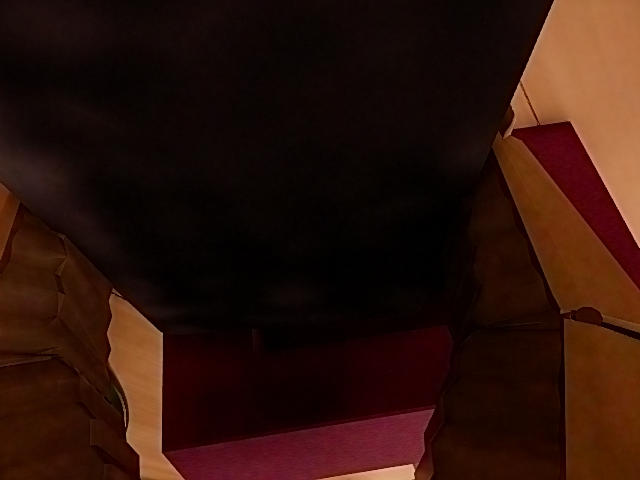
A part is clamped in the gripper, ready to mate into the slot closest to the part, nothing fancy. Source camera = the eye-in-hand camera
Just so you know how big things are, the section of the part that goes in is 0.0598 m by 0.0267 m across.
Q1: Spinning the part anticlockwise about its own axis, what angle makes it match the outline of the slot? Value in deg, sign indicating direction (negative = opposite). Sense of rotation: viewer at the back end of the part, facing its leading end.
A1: +4

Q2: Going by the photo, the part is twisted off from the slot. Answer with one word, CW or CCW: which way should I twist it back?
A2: CCW

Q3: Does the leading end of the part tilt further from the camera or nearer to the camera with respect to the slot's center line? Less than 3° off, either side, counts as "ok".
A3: Further

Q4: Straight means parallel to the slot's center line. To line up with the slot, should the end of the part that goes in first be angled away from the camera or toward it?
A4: toward

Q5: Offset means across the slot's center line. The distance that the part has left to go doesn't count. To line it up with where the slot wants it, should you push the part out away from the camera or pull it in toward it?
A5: Push out

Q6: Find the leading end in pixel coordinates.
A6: [290, 272]

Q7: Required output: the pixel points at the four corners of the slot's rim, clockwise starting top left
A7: [244, 250], [477, 215], [513, 314], [253, 354]

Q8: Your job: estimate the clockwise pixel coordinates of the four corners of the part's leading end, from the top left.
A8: [172, 231], [401, 211], [416, 316], [170, 338]

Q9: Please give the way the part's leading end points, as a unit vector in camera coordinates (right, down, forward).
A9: [0.04, 0.42, 0.91]

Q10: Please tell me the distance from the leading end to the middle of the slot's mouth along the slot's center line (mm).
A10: 16 mm

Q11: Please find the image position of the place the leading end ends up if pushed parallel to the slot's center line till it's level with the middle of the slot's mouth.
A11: [296, 305]
